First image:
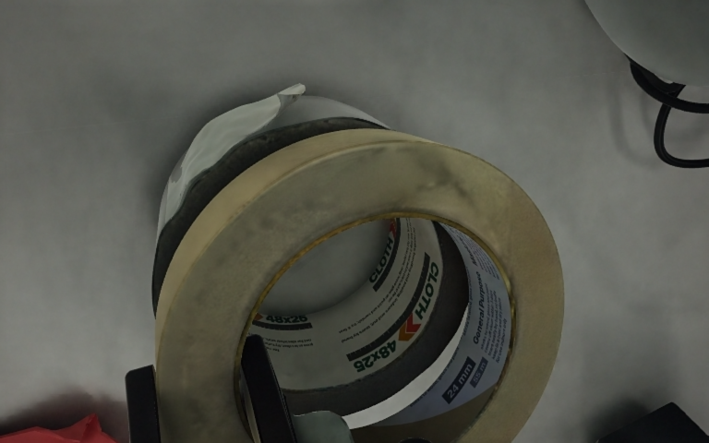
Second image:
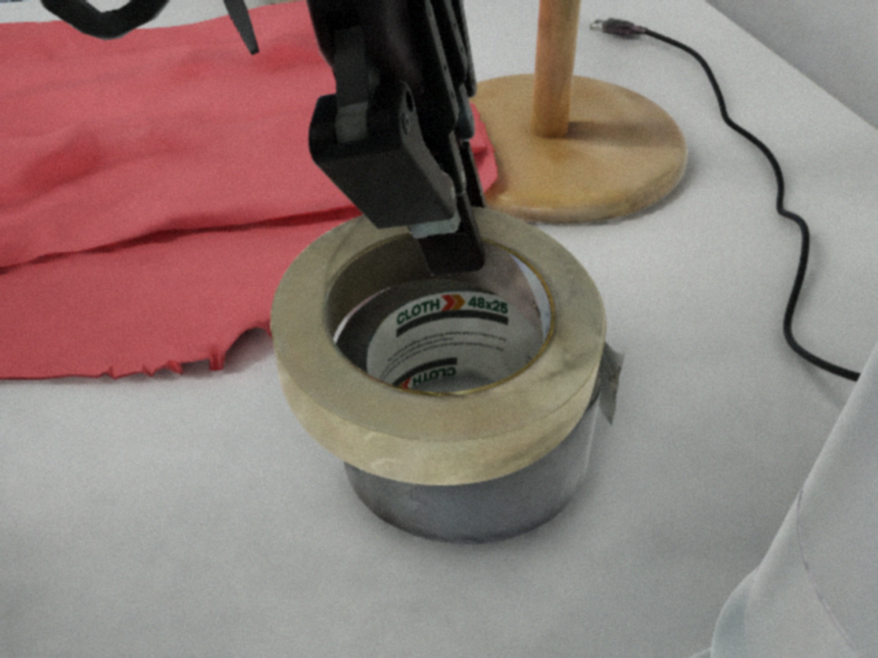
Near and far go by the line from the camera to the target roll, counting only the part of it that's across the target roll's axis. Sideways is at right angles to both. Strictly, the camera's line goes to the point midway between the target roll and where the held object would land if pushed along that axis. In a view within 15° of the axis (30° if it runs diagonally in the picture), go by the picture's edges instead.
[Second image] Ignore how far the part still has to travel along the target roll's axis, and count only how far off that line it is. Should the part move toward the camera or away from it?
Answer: away
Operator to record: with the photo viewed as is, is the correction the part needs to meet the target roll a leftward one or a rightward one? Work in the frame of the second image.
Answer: Rightward
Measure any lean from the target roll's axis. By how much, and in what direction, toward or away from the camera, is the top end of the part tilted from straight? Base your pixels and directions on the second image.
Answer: 4.5° toward the camera
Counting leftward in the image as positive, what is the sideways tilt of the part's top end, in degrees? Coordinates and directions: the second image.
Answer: -2.6°
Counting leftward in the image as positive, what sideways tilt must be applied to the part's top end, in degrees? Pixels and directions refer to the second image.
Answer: 2.6°
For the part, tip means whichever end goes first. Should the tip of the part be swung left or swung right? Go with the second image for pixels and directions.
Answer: It should be swung right.
